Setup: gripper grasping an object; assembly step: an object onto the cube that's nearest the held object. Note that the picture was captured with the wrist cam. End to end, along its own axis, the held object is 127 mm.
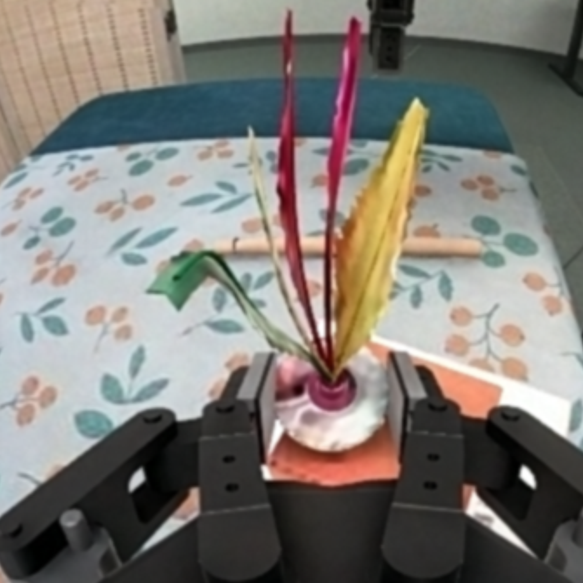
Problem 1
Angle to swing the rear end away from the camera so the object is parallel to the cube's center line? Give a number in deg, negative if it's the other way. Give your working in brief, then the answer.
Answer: If it were straight, the object would be seen about 31° from end-on
It's seen about 21° from end-on
Its rear end leans 31 - 21 = 10° towards the camera, so its lower end points away from the camera
=> 10
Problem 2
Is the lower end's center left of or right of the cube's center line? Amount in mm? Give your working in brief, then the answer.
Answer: Lower end at [334, 400], cube at [392, 423]
Gap along the axis ≈ 10.2 mm
Pushed straight on, it lands at [335, 414]
Its miss has a component of 58.5 px left
Scale that way ≈ 2.66 px/mm
Offset = 58.5 / 2.66 = 22.0 mm
=> 22.0 mm left
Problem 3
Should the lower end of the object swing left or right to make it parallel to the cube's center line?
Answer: Right
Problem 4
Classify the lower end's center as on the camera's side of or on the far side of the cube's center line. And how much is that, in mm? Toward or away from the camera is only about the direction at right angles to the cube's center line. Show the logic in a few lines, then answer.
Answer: Lower end at [334, 400], cube at [392, 423]
Gap along the axis ≈ 10.2 mm
Pushed straight on, it lands at [335, 414]
Its miss has a component of 5.8 px away from the camera
Scale that way ≈ 2.33 px/mm
Offset = 5.8 / 2.33 = 2.5 mm
=> 2.5 mm to the far side
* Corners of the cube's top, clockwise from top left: [341, 328], [504, 385], [456, 541], [263, 463]
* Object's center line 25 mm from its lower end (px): [333, 372]
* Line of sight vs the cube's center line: 28 degrees
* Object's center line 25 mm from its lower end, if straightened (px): [332, 360]
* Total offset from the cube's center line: 22.1 mm
